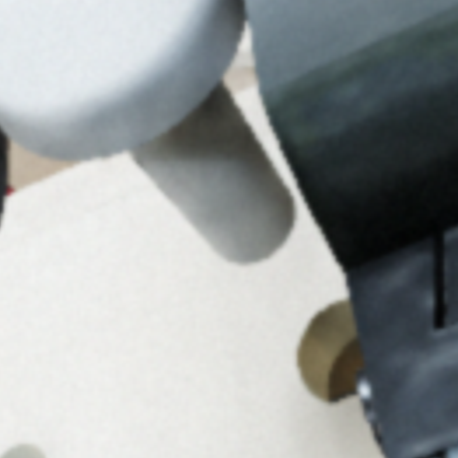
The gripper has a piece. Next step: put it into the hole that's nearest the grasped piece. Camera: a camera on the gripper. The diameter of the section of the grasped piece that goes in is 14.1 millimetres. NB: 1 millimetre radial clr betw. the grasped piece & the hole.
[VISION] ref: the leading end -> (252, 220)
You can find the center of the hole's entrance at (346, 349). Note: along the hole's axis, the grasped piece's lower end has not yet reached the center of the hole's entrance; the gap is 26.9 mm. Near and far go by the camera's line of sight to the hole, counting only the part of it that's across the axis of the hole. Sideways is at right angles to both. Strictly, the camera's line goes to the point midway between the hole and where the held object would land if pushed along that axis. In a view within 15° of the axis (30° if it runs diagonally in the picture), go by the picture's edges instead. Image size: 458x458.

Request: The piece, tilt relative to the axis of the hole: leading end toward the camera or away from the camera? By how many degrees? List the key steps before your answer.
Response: Leading end at (252, 220)
50 mm back along its center line: (101, 15)
If it were straight, that would be at (68, 17)
The difference has a component of 19.9 px toward the camera
At about 5.27 px/mm, that's 19.9 / 5.27 = 3.8 mm
Its rear end leans asin(3.8 / 50) = 4° that way, so its leading end points away from the camera
So: Away, 4°
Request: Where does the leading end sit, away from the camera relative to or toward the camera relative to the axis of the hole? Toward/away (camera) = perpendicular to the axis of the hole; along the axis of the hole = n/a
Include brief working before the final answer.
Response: Leading end at (252, 220), hole at (346, 349)
Gap along the axis ≈ 26.9 mm
Pushed straight in, it lands at (326, 303)
Its miss has a component of 46.5 px away from the camera
Scale that way ≈ 5.68 px/mm
Offset = 46.5 / 5.68 = 8.2 mm
So: Away
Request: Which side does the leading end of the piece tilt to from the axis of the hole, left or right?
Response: Left
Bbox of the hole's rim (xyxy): [297, 298, 397, 404]
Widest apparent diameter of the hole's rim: 111 px
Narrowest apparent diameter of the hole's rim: 95 px
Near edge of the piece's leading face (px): (280, 251)
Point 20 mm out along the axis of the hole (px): (291, 290)
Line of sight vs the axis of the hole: 33°
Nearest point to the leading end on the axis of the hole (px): (270, 268)
